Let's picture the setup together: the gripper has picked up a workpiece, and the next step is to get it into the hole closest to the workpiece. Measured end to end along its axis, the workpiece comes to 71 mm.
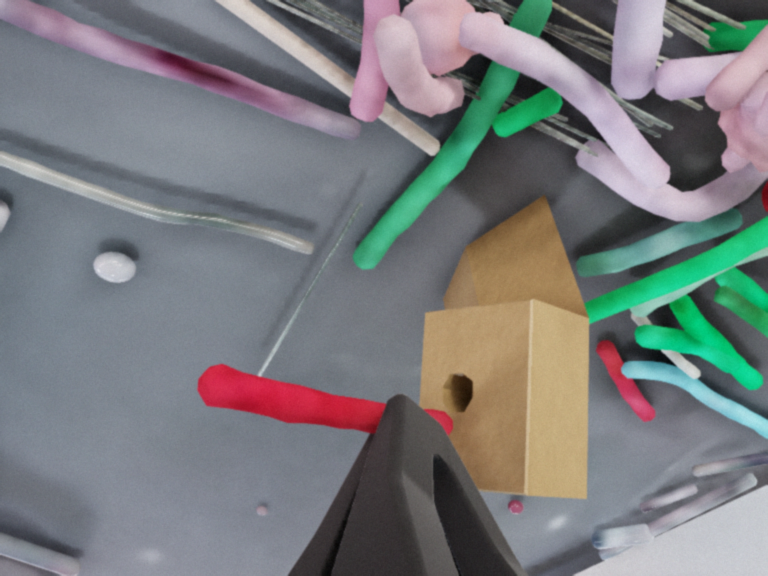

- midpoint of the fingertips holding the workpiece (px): [408, 423]
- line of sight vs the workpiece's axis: 30.9°
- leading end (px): [445, 425]
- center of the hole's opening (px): [457, 392]
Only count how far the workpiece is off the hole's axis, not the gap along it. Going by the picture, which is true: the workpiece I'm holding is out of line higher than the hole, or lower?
lower
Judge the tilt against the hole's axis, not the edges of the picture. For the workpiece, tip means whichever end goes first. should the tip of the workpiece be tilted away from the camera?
no
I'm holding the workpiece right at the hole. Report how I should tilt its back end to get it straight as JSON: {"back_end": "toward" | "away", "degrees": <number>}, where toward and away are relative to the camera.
{"back_end": "away", "degrees": 10.4}
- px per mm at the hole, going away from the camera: 3.4
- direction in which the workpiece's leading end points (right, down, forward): [0.57, 0.23, 0.79]
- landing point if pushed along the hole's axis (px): [451, 426]
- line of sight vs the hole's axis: 40.8°
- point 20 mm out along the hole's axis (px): [395, 380]
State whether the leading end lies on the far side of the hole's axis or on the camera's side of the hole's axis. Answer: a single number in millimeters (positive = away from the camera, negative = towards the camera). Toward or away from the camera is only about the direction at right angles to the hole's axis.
0
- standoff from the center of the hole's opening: 2 mm
